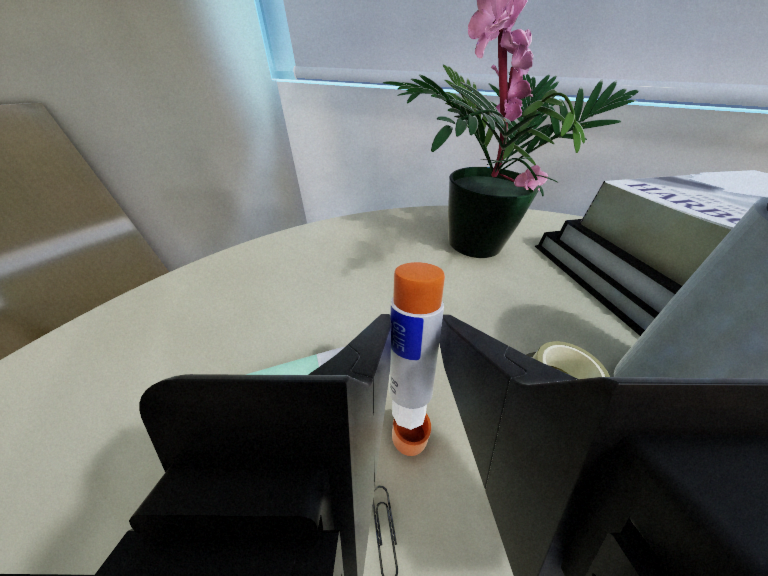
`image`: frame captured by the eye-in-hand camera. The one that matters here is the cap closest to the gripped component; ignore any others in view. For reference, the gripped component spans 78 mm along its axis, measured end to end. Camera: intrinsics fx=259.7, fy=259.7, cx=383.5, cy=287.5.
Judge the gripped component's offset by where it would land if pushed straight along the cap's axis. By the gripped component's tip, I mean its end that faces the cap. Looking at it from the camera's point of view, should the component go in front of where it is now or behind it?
behind

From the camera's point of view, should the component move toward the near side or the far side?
Toward the far side.

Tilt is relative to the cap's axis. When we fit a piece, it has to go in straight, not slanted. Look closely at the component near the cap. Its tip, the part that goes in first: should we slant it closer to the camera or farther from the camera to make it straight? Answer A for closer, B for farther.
B

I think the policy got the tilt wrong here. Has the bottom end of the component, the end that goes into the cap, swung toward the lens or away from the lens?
toward

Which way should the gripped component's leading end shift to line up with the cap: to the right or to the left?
right

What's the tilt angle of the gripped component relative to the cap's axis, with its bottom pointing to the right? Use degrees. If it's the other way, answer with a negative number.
+5

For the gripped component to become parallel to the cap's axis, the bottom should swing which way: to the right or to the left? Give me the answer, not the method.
left

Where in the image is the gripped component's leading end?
(408, 413)

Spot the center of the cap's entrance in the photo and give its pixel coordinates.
(412, 424)

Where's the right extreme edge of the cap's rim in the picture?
(428, 429)

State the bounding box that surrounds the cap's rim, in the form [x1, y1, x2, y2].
[395, 407, 428, 442]

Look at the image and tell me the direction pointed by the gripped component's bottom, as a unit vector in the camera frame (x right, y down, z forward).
[0.00, 0.89, 0.46]

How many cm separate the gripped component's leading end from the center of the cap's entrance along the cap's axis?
2.05 cm

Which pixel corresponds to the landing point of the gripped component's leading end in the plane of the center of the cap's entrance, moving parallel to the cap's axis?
(405, 429)
